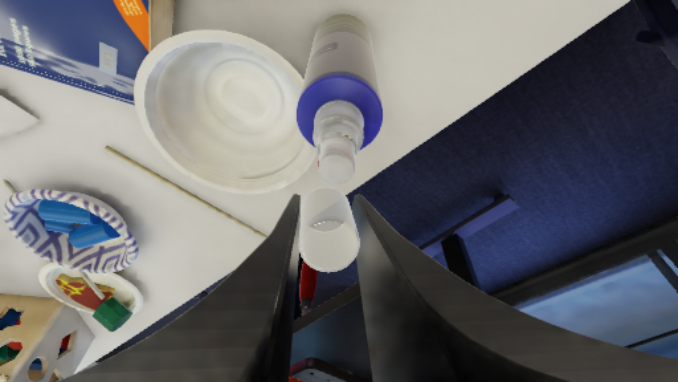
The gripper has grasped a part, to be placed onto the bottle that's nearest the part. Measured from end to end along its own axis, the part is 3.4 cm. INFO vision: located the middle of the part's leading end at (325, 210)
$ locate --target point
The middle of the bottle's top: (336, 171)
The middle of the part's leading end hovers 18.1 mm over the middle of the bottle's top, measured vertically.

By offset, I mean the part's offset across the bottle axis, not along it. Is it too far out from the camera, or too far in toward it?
Too far out from the camera, 8.4 mm.
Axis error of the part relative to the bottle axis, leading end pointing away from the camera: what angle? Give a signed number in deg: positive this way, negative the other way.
22
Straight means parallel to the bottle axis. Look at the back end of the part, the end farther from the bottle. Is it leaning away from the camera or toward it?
Toward it
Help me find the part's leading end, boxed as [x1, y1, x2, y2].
[300, 186, 349, 232]
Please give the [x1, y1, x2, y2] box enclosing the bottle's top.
[318, 155, 354, 185]
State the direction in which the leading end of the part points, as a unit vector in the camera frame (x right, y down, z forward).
[-0.08, -0.32, 0.94]
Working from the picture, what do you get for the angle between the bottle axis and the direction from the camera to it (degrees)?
37
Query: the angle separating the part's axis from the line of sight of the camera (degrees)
22
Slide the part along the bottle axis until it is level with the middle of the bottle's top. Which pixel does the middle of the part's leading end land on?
(327, 184)
